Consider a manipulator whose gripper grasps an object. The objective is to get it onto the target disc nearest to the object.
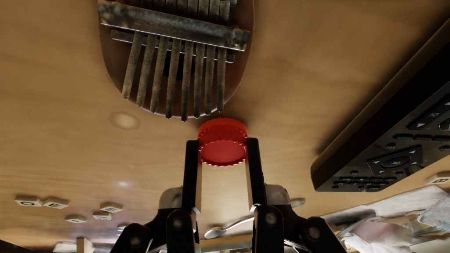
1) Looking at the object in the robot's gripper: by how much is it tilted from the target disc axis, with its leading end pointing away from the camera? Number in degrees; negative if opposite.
1
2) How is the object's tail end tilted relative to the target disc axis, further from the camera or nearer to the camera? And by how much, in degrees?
1° nearer
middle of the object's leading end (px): (222, 146)
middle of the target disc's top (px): (222, 140)
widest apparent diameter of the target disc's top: 50 px
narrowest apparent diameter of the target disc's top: 28 px
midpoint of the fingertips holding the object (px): (222, 144)
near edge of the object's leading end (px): (222, 130)
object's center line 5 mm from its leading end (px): (223, 153)
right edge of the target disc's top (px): (247, 139)
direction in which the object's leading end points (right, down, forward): [-0.02, -0.79, 0.62]
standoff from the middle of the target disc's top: 4.2 mm
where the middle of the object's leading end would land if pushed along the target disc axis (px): (222, 140)
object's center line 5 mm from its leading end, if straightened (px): (223, 153)
